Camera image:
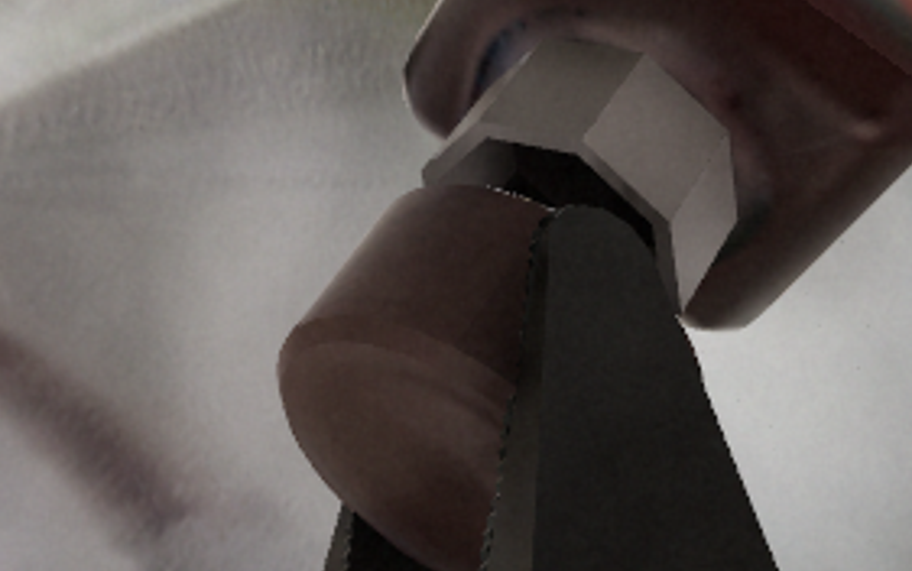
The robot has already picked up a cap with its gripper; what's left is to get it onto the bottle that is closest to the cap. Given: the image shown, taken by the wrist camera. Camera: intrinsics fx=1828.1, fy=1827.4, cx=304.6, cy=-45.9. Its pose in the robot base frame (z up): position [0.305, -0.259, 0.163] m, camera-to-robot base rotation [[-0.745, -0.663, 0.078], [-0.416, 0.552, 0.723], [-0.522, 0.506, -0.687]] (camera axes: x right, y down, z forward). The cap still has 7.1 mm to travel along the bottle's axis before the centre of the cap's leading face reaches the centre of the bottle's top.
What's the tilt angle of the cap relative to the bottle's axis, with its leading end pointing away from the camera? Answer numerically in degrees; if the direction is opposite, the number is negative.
-6
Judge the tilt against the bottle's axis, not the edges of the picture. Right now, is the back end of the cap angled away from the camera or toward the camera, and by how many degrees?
Away from the camera, 6 degrees
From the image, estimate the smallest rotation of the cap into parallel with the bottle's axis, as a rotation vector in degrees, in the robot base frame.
[6, 2, 0]
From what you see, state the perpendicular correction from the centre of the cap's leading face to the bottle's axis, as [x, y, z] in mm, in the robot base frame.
[2.5, 0.2, 0.0]
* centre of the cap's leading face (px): (534, 319)
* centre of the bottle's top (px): (548, 239)
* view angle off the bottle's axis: 48°
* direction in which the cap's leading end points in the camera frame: [0.54, -0.58, 0.62]
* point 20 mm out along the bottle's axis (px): (424, 416)
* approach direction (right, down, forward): [0.52, -0.51, 0.69]
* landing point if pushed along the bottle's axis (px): (574, 260)
